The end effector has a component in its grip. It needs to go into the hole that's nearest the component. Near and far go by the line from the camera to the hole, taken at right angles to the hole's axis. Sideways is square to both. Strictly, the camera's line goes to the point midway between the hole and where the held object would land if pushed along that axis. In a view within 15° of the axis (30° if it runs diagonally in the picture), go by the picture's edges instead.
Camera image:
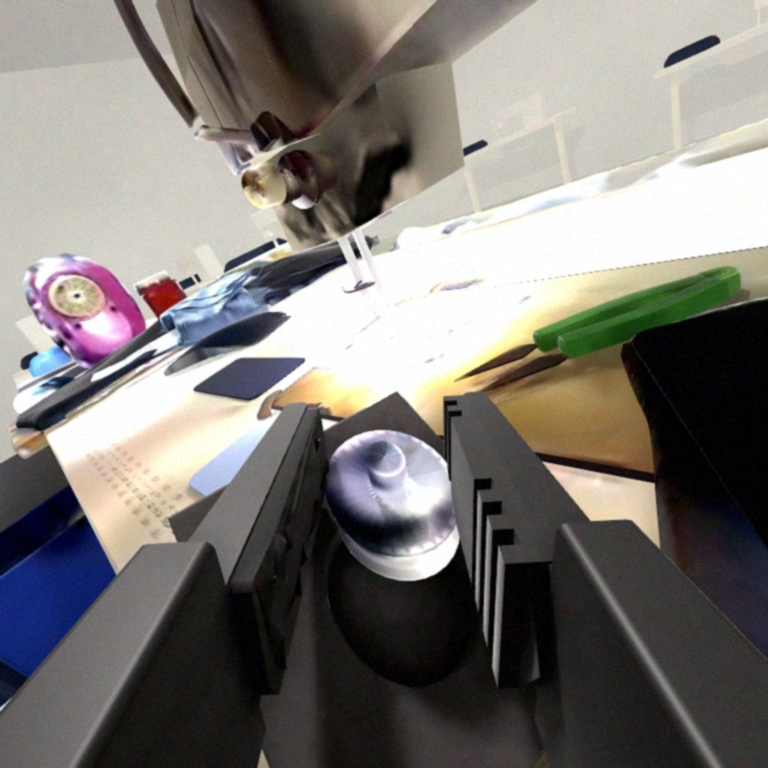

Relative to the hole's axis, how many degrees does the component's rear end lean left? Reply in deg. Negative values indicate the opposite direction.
10
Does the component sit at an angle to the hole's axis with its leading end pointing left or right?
right
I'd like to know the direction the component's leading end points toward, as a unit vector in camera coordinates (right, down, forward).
[0.07, 0.71, 0.71]
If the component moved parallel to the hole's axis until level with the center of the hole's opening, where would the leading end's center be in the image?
(394, 517)
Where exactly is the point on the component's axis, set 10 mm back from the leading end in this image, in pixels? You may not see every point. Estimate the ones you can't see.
(392, 484)
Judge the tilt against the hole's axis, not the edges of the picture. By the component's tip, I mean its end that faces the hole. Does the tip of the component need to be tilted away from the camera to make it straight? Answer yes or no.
yes
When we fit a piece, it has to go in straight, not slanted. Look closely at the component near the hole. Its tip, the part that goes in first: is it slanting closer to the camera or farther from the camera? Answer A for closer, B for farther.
A
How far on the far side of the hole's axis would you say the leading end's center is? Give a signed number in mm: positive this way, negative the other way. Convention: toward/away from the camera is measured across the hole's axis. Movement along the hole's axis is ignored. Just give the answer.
10.0
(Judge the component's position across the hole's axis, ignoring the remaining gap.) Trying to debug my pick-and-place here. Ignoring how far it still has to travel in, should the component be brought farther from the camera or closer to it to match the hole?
Closer
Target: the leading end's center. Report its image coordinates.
(395, 513)
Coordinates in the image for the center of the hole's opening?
(403, 583)
